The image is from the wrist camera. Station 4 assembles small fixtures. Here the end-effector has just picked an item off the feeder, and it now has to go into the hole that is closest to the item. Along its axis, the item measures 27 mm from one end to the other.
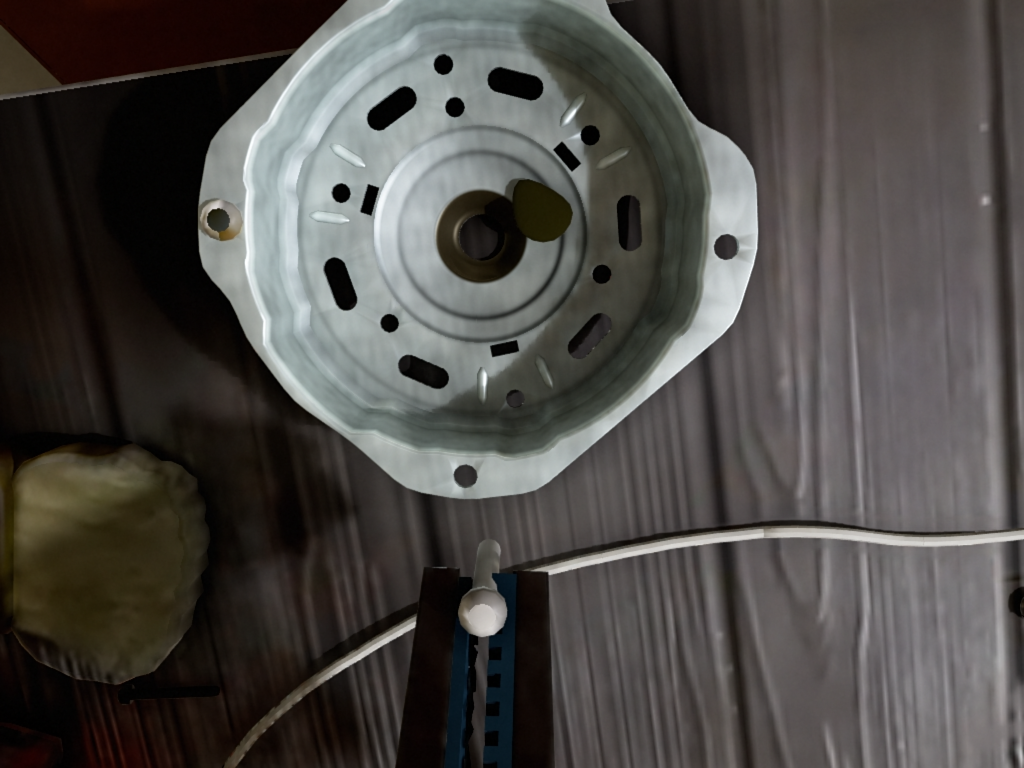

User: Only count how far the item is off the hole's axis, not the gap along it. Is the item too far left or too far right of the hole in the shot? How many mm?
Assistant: Right, 6.3 mm
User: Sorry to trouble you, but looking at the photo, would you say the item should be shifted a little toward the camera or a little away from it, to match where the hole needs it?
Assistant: toward
